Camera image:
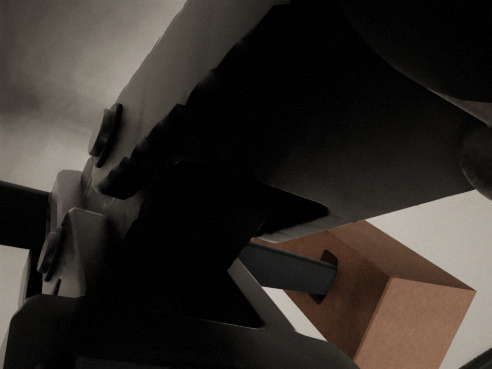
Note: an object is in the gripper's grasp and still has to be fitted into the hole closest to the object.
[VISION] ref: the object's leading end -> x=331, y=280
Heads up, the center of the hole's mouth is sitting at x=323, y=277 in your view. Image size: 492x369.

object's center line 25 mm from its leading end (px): x=267, y=267
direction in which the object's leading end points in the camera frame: [0.82, 0.26, 0.52]
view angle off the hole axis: 51 degrees
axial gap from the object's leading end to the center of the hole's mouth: 0.4 cm
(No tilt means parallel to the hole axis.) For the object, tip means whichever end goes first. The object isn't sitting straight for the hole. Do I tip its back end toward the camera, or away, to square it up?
Away
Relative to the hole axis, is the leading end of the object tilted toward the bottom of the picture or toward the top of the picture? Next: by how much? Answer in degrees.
3 degrees down
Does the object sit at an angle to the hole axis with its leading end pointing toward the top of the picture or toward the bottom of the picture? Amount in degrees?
3 degrees down
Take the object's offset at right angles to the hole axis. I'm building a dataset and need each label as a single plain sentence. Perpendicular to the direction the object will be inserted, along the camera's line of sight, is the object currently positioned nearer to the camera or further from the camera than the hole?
It is positioned nearer to the camera.
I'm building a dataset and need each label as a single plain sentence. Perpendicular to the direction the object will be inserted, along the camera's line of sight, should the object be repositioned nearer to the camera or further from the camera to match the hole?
It should be repositioned further from the camera.
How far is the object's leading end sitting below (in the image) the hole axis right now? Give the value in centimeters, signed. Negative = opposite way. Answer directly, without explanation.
0.1
